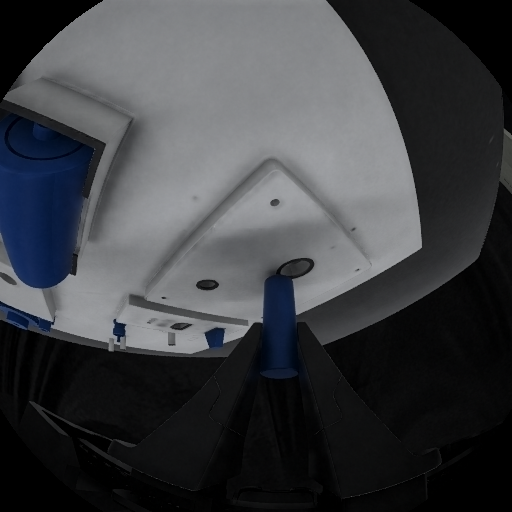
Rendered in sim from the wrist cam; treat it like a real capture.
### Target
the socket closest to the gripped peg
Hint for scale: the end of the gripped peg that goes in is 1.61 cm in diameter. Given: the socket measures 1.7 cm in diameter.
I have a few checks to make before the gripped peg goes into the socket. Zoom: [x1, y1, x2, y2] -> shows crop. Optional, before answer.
[190, 240, 370, 420]
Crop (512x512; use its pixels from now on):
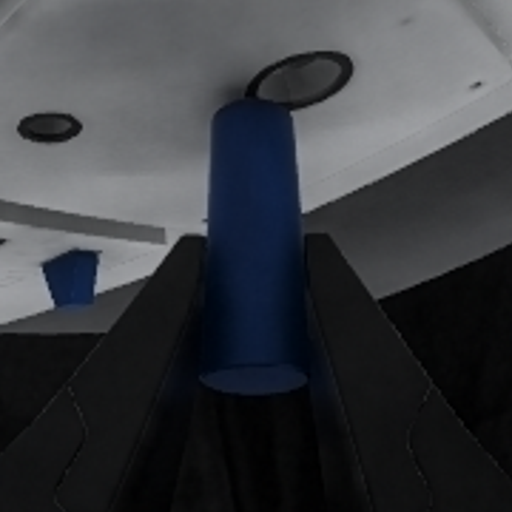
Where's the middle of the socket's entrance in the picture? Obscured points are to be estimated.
[300, 83]
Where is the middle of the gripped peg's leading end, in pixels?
[252, 124]
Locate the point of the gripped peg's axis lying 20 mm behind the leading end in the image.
[253, 212]
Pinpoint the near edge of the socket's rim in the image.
[296, 61]
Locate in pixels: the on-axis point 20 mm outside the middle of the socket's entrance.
[327, 177]
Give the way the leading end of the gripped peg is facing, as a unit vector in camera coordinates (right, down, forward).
[0.06, -0.66, 0.75]
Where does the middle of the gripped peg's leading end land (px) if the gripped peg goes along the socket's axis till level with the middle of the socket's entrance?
[246, 101]
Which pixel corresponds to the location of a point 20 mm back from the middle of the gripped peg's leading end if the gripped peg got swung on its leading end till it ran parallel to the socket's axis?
[275, 222]
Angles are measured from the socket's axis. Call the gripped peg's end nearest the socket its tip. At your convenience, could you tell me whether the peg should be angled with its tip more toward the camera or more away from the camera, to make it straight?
Toward
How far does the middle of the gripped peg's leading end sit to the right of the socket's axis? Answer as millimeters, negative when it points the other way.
-11
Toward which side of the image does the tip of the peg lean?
Right
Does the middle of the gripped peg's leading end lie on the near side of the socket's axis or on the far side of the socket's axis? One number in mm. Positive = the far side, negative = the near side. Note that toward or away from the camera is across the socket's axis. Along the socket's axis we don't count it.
1
